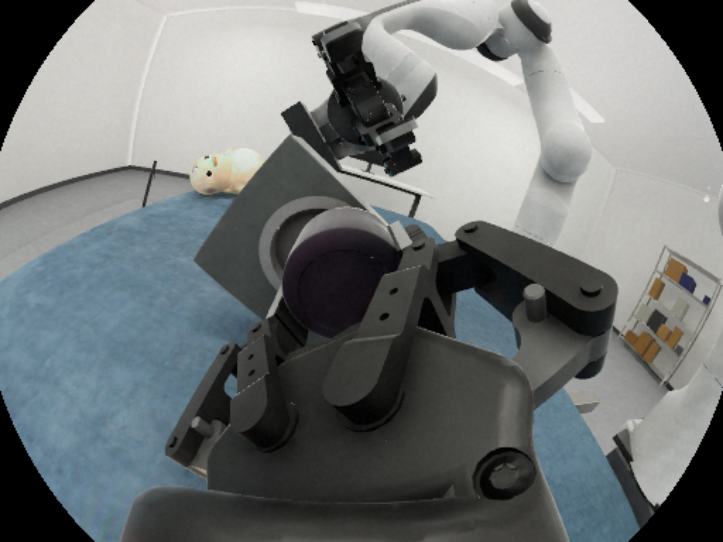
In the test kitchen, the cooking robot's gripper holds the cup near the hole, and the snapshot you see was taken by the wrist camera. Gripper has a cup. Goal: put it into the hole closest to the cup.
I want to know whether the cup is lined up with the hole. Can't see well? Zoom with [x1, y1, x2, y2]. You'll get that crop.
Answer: [210, 90, 500, 380]
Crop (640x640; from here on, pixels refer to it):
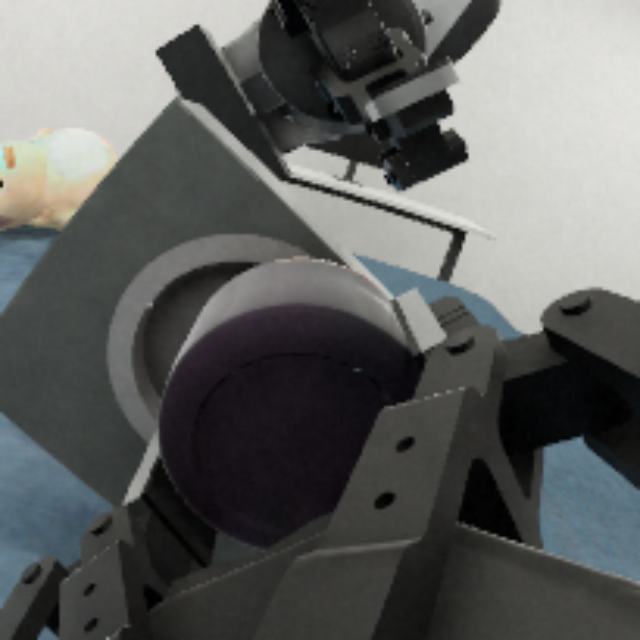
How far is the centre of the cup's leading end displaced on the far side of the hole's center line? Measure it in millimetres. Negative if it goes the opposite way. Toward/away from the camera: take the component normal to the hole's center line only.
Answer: -7.6
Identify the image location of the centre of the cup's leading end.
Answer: (302, 367)
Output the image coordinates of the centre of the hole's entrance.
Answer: (237, 368)
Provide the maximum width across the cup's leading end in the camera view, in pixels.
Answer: 218
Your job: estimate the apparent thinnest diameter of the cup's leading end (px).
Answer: 204
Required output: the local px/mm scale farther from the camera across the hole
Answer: 3.3
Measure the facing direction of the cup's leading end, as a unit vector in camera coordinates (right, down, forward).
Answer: [-0.03, -0.43, 0.90]
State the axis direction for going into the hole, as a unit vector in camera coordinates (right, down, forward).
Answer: [-0.03, -0.43, 0.90]
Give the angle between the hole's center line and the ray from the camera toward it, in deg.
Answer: 23.2
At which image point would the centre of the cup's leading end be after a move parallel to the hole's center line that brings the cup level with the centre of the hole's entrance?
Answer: (302, 354)
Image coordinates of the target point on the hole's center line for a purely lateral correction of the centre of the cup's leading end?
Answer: (233, 381)
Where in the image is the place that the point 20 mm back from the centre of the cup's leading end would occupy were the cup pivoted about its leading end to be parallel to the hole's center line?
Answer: (300, 400)
